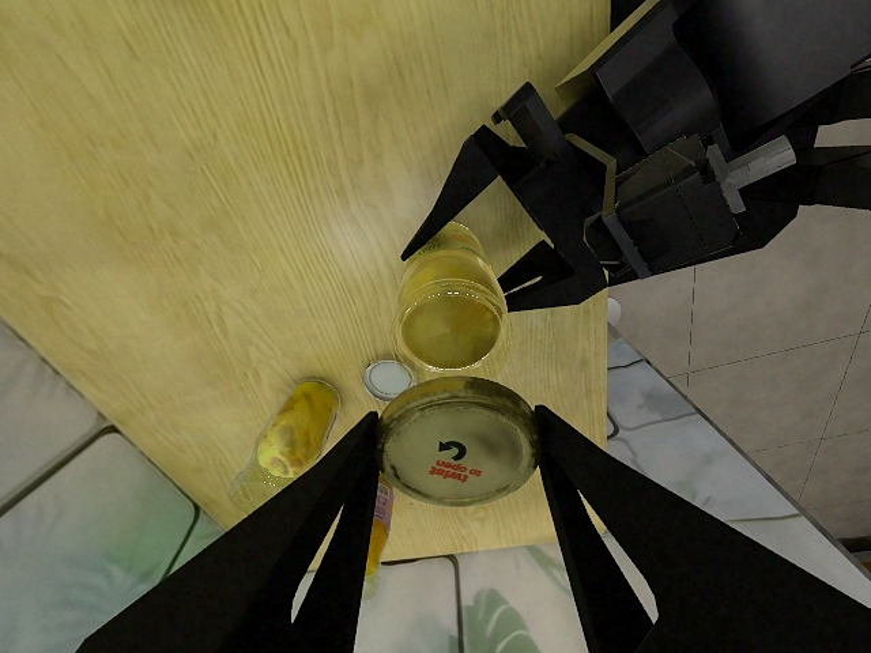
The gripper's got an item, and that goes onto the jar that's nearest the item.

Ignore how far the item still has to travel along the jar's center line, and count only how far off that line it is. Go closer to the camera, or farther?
Closer.
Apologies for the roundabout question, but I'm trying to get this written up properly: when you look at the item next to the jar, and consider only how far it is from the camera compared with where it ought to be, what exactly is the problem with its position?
It's too far from the camera
